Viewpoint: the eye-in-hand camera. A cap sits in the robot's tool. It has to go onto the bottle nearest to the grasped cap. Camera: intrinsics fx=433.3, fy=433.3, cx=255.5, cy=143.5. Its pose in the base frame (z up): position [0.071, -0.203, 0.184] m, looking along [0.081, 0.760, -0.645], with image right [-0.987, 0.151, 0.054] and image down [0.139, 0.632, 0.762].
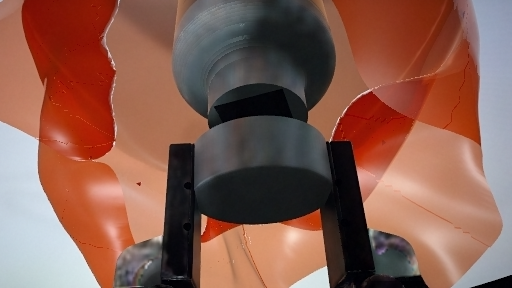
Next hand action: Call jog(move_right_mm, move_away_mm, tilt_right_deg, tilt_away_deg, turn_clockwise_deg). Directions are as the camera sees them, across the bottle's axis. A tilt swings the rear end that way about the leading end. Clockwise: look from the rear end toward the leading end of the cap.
jog(0.4, -1.5, 0, -9, 0)

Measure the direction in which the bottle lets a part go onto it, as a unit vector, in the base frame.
[0.00, 0.00, -1.00]

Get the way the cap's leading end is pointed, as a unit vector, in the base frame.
[-0.02, -0.16, -0.99]

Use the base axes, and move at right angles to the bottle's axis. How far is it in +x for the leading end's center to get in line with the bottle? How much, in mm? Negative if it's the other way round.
-0.6

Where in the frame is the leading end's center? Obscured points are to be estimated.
(259, 154)

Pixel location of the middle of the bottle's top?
(258, 121)

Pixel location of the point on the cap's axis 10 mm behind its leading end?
(261, 185)

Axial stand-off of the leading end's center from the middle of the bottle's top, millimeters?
11.7 mm

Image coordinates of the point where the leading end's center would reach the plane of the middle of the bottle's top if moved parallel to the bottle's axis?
(257, 124)

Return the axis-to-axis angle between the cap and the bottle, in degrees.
9
